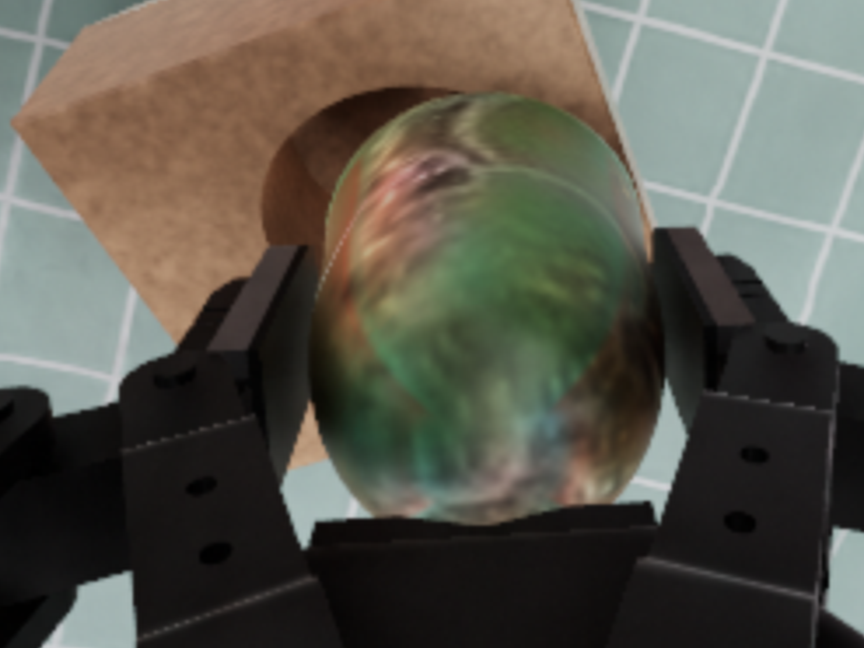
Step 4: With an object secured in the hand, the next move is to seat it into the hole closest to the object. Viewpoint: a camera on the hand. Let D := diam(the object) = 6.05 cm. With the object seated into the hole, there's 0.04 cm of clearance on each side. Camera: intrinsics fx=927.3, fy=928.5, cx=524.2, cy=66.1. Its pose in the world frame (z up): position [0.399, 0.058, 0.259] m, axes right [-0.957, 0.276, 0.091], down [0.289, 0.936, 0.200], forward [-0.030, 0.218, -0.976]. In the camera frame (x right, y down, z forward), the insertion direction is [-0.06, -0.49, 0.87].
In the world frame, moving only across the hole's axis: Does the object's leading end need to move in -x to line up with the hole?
no
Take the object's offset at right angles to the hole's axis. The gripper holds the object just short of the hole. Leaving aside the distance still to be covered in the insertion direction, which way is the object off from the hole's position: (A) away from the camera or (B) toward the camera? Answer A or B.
B
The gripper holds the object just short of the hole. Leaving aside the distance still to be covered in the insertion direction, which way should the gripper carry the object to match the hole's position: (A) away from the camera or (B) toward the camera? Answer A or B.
A
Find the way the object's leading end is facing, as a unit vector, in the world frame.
[-0.06, -0.04, -1.00]
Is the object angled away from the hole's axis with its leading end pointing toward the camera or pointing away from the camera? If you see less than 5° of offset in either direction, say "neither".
away
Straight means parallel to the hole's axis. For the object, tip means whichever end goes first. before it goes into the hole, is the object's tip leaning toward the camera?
no
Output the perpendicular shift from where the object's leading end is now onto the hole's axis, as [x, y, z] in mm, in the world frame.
[13.3, -2.7, -0.7]
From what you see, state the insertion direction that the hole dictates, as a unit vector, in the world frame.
[-0.11, -0.29, -0.95]
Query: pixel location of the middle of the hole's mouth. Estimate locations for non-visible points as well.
[416, 217]
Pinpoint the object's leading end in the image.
[485, 240]
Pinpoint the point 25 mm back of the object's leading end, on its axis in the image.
[486, 306]
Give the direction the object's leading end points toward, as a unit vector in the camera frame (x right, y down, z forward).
[-0.05, -0.25, 0.97]
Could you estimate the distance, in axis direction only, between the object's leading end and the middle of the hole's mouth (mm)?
9.0
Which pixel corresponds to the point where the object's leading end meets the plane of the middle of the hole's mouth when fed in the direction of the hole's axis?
[484, 211]
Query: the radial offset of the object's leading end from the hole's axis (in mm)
13.6
